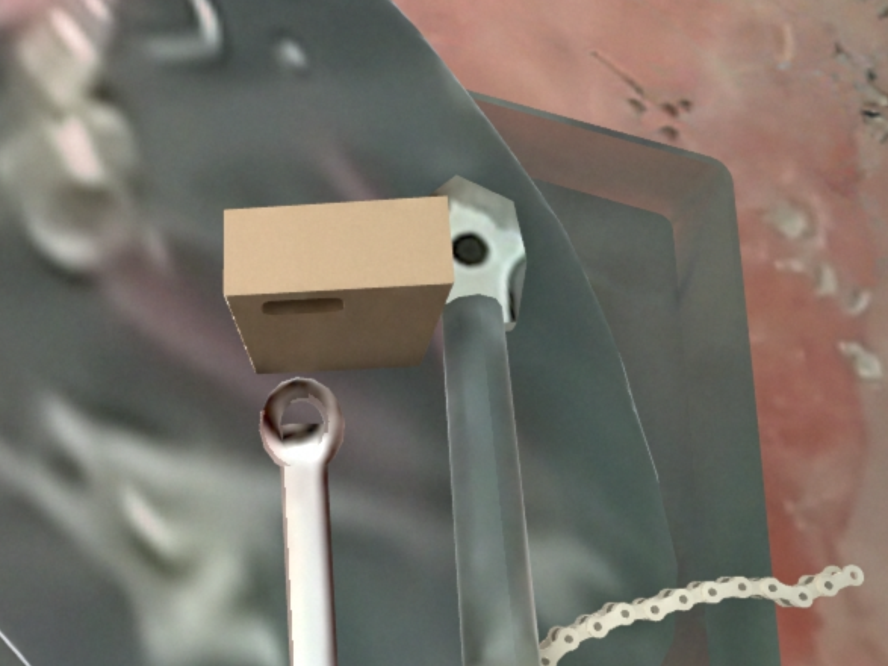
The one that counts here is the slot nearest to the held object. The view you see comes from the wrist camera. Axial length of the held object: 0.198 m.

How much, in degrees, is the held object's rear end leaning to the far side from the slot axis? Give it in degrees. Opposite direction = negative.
9
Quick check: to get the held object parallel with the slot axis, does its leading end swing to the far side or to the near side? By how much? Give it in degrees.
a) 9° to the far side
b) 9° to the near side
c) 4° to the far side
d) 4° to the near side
a
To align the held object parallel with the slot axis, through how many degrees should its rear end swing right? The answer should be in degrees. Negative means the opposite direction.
-1
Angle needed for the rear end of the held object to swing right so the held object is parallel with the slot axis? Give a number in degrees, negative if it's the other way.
-1
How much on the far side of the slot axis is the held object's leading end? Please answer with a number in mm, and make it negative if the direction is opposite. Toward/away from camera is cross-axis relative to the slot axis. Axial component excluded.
-3.6
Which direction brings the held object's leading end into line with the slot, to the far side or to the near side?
Far side
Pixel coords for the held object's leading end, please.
(298, 377)
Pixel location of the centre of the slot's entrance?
(302, 306)
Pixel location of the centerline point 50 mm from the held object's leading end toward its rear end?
(306, 539)
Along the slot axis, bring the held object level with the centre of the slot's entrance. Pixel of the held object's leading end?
(296, 299)
